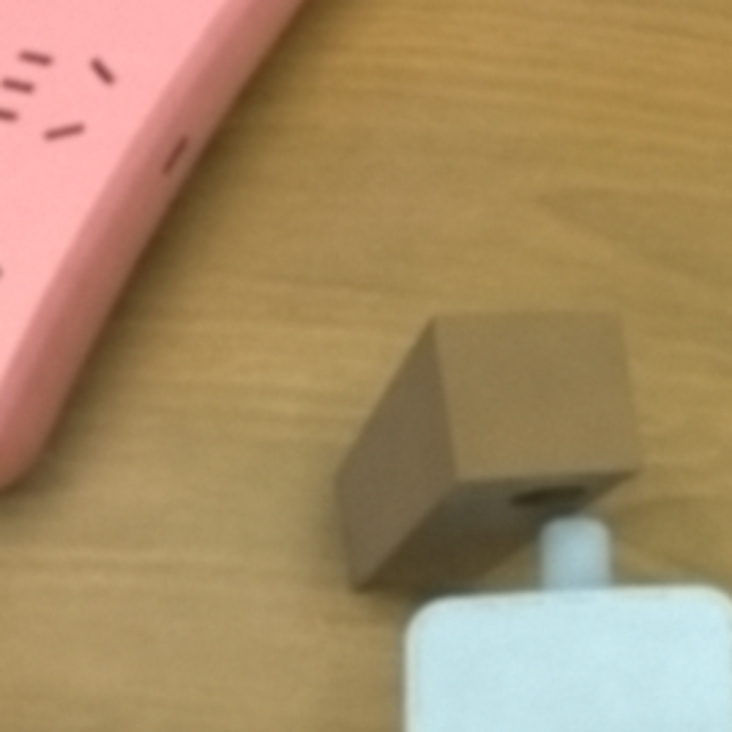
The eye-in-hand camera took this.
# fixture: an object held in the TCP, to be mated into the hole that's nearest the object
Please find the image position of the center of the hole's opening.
(547, 495)

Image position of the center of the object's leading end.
(573, 530)

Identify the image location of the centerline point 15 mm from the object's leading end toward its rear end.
(577, 627)

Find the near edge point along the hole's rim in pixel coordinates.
(545, 487)

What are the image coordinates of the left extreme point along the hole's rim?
(507, 502)

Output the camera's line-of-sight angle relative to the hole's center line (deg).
77

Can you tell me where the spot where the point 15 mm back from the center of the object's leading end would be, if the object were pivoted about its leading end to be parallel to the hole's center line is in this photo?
(590, 632)

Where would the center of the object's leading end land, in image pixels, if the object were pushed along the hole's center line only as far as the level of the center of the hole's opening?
(569, 506)

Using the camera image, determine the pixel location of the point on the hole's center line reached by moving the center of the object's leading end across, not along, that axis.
(551, 521)

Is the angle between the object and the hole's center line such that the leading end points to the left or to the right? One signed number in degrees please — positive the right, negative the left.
6

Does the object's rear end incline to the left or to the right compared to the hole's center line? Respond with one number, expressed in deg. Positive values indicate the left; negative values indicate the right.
6

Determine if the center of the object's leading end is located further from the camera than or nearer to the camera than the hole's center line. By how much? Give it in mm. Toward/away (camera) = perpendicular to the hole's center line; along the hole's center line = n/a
9.0 mm further

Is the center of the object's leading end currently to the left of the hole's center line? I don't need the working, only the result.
No

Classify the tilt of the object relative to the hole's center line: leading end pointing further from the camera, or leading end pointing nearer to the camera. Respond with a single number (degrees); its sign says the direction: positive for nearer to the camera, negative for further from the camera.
-14

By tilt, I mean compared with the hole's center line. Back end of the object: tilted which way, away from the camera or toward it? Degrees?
Toward the camera, 14°

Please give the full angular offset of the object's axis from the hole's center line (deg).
16
